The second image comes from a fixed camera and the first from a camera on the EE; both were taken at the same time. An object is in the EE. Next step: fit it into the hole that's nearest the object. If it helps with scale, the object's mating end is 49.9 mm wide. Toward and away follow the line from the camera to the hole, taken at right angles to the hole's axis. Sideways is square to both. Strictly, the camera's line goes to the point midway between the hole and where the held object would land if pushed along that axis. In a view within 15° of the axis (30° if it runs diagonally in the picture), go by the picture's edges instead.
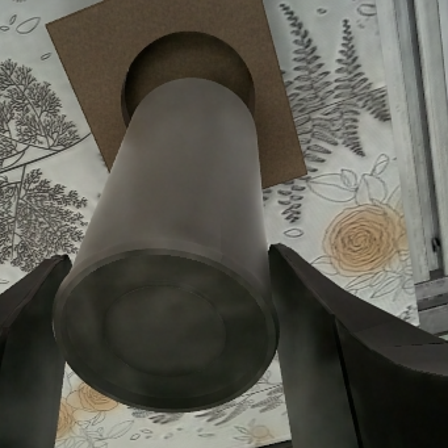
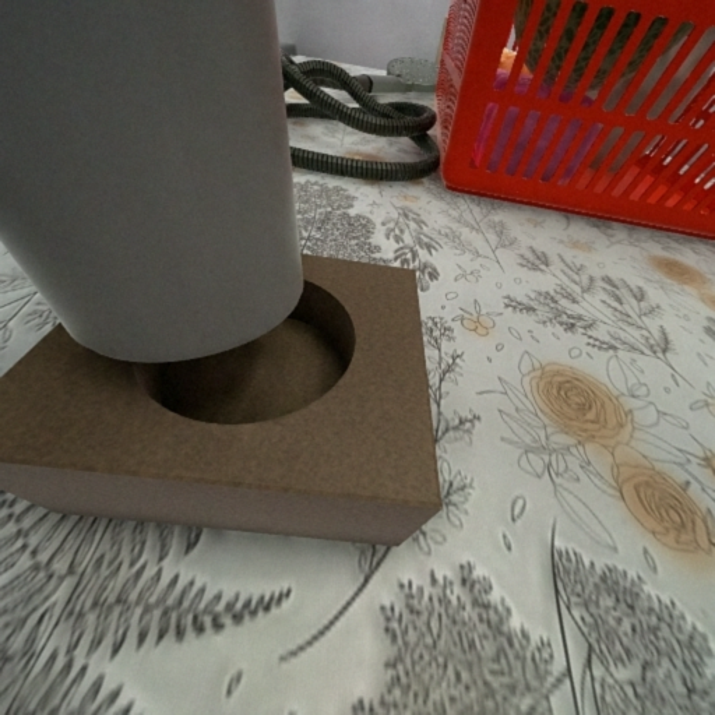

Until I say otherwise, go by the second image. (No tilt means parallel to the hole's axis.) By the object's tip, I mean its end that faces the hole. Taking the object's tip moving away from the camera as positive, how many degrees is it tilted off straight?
-9°

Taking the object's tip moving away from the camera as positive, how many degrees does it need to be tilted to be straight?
9°

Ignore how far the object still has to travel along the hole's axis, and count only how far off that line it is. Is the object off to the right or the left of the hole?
It's off to the left.

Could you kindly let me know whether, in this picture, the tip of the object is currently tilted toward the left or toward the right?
The tip is tilted toward the right.

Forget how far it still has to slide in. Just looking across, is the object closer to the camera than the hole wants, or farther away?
farther away

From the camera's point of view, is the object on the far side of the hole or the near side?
The far side

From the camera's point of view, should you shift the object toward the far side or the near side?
The near side
